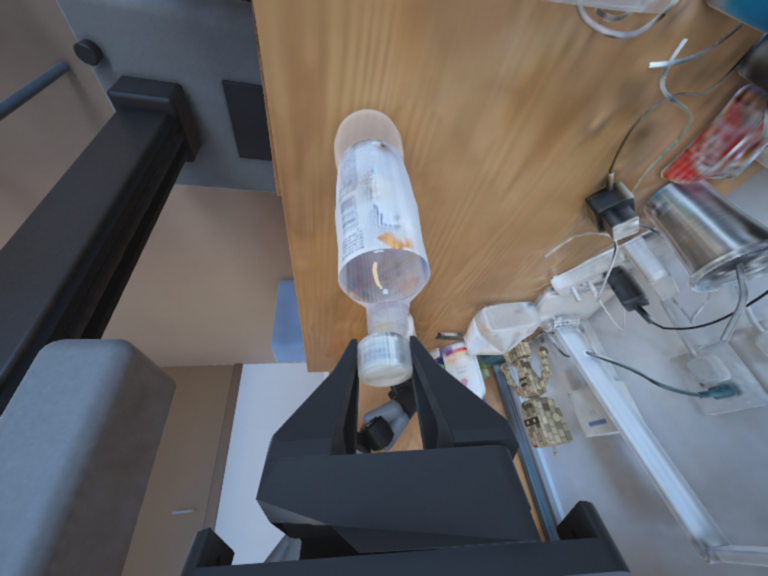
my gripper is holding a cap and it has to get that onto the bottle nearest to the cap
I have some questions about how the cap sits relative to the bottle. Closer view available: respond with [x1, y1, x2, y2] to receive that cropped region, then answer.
[330, 290, 440, 400]
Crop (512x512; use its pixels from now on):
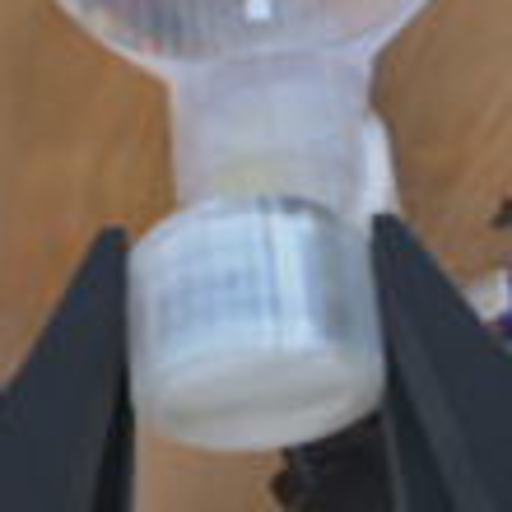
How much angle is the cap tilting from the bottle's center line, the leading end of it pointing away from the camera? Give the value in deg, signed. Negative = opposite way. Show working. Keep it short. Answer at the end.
Leading end at (246, 251)
10 mm back along its center line: (253, 327)
If it were straight, that would be at (254, 331)
The difference has a component of 3.9 px closer to the camera
At about 3.06 px/mm, that's 3.9 / 3.06 = 1.3 mm
Its tail end leans asin(1.3 / 10) = 7° that way, so its leading end points farther from the camera
=> 7
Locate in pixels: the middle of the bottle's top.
(275, 196)
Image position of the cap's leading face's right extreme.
(358, 239)
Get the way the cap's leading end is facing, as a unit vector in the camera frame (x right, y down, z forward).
[-0.09, -0.75, 0.66]
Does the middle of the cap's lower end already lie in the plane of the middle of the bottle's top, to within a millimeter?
No
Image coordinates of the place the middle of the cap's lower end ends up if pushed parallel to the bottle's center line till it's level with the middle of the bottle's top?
(241, 202)
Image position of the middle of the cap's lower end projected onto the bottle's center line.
(281, 246)
